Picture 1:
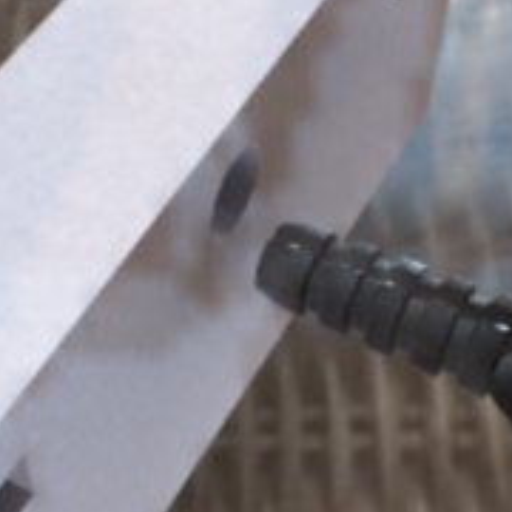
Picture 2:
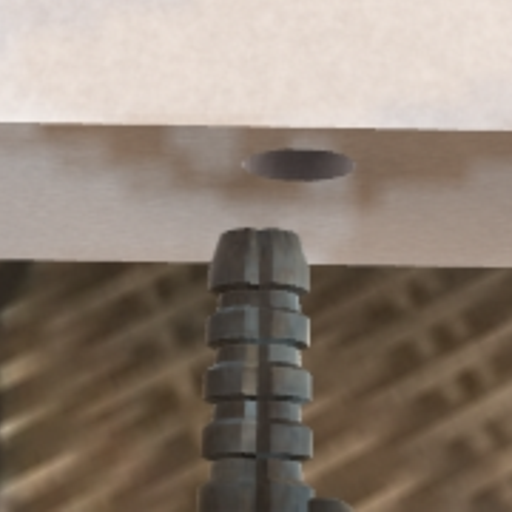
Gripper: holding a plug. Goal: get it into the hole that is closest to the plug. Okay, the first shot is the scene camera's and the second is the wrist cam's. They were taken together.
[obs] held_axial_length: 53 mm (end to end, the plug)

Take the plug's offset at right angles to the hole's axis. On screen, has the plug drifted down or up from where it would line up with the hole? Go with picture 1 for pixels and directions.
Down

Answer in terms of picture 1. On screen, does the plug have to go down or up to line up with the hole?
Up

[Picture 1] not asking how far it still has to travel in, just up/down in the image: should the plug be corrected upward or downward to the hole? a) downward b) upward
b
